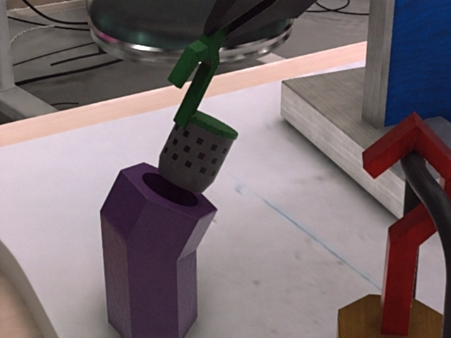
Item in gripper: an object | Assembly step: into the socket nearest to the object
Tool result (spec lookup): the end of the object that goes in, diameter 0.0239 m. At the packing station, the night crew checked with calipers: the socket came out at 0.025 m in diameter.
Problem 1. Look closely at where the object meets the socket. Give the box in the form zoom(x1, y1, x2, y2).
zoom(30, 0, 310, 280)
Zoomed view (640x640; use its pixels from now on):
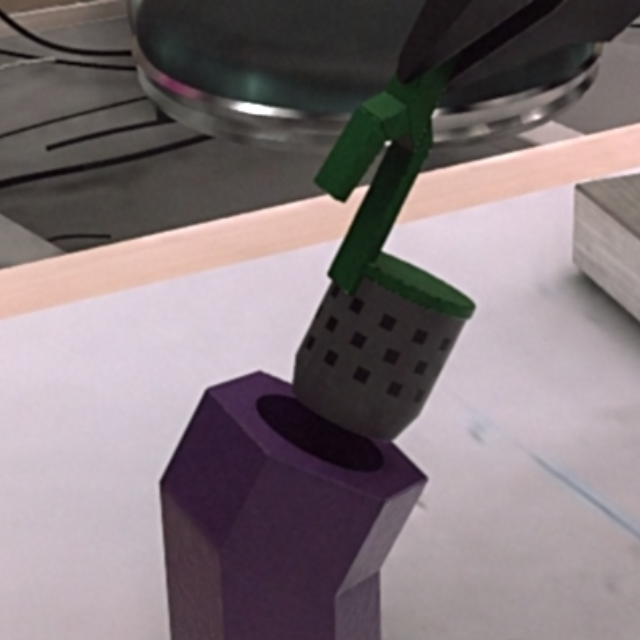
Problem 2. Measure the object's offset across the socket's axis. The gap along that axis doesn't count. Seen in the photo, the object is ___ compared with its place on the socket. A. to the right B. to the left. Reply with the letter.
A
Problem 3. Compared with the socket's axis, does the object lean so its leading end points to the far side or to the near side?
Near side
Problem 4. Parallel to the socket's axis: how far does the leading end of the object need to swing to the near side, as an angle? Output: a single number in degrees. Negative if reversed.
-7
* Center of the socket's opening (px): (320, 432)
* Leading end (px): (343, 414)
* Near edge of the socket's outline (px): (308, 454)
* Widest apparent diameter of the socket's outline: 143 px
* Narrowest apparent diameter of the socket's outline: 47 px
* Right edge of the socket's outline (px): (383, 465)
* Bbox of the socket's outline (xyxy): [255, 394, 384, 471]
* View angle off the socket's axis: 71°
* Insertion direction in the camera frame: [-0.45, 0.84, 0.29]
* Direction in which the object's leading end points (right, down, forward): [-0.44, 0.88, 0.17]
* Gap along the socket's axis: 4.8 mm
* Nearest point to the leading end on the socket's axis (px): (332, 409)
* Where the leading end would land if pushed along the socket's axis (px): (330, 437)
